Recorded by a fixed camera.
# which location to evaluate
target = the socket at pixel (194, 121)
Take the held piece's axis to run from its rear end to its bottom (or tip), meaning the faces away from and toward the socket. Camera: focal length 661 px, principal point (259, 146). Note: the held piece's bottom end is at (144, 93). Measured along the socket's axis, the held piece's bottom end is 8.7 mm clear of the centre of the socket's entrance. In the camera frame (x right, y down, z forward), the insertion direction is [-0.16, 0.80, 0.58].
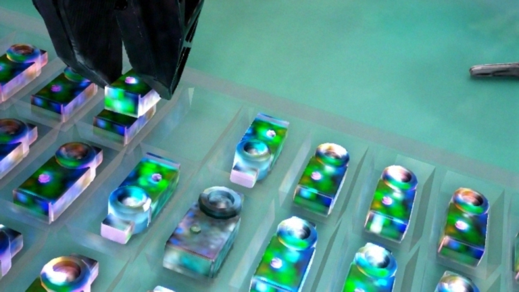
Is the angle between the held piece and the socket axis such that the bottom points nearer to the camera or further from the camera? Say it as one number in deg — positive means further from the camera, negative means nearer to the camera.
-5
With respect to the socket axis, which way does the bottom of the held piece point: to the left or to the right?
Right
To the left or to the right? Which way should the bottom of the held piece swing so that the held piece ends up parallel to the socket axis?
Left
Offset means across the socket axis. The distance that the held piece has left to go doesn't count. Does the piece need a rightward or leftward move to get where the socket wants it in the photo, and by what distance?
Rightward, 18 mm
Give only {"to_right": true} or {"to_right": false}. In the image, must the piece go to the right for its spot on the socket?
{"to_right": true}
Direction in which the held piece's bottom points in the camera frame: [-0.13, 0.85, 0.50]
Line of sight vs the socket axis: 56°
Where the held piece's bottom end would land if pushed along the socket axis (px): (143, 115)
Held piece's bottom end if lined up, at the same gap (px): (197, 100)
